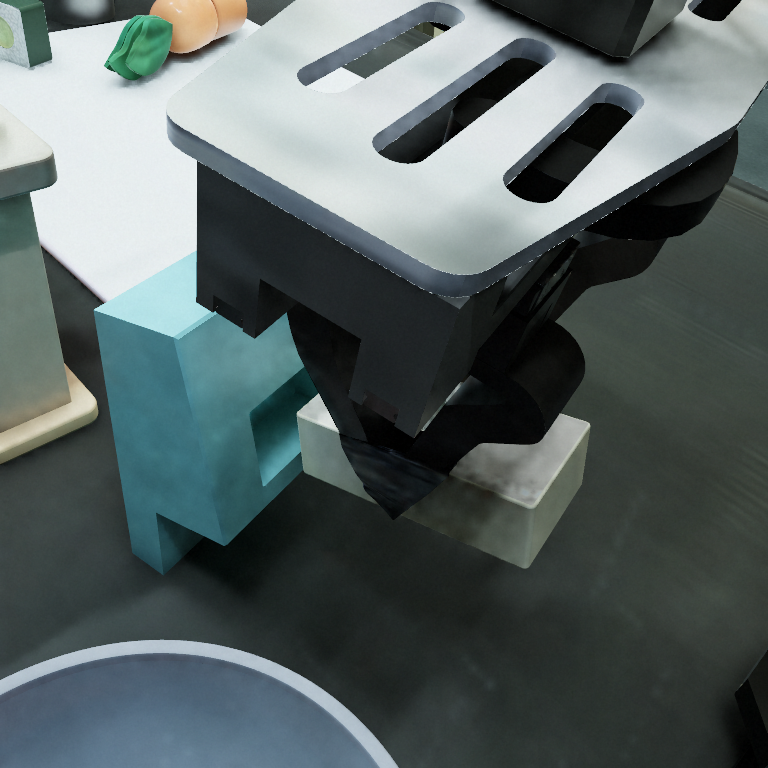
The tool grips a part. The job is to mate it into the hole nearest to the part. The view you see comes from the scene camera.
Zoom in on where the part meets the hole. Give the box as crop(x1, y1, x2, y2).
crop(200, 170, 630, 600)
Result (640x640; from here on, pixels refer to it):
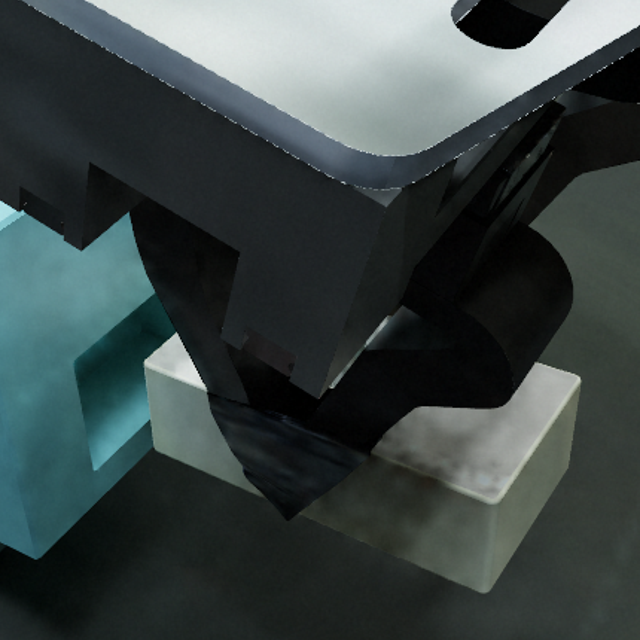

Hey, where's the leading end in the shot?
(200, 357)

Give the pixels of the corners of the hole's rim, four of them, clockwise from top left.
(72, 361), (205, 250), (215, 356), (93, 472)

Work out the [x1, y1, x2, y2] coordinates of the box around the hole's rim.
[72, 250, 215, 472]

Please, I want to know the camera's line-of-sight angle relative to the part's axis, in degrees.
59.9 degrees

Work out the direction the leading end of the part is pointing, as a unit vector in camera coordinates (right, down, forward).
[-0.84, -0.29, 0.46]

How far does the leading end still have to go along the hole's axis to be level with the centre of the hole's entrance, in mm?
9 mm

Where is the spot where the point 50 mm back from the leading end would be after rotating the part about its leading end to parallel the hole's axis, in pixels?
(434, 440)

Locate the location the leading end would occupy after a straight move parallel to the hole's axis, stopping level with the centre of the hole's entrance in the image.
(164, 344)

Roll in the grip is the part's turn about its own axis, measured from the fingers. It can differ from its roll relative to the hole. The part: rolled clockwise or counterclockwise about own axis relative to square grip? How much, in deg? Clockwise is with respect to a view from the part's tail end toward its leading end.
clockwise, 5.6 degrees

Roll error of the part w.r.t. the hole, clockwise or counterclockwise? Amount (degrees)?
clockwise, 0.9 degrees

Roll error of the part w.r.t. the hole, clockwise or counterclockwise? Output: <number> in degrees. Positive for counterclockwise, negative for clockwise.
-0.9

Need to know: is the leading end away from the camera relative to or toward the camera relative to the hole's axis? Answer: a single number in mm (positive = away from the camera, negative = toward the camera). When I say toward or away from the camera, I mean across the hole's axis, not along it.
+3

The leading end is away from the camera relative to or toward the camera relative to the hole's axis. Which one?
away

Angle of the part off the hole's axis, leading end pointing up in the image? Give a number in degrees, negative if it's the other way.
+1.0

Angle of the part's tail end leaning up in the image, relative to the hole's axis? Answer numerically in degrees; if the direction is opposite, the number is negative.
-1.0

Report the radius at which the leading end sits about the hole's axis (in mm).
5 mm
